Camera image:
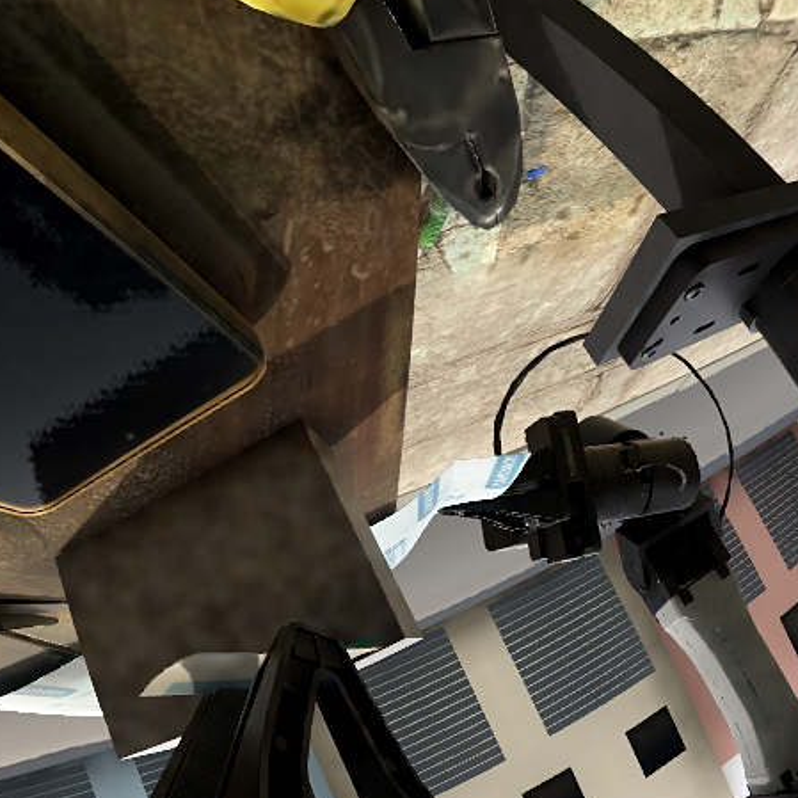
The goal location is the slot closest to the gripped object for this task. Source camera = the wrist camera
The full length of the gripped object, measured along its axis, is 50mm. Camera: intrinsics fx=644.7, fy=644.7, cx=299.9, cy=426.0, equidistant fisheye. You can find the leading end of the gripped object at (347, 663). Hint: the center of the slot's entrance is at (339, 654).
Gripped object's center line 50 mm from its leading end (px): (166, 672)
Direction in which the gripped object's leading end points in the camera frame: [0.71, 0.21, 0.67]
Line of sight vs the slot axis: 16°
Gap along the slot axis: 28.2 mm
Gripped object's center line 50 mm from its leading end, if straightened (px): (268, 672)
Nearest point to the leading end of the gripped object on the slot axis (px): (308, 656)
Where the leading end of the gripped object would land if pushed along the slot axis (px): (373, 660)

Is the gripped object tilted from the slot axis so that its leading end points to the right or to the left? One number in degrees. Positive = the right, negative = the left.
+26

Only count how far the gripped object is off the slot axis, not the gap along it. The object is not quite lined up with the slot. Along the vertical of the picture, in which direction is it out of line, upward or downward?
Downward

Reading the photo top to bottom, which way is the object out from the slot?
Toward the bottom

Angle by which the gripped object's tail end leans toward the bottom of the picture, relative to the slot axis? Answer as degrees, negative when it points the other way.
+1

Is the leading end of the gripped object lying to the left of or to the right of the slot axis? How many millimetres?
Right, 9.7 mm

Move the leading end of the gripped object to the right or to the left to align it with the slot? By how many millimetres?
Left, 9.7 mm
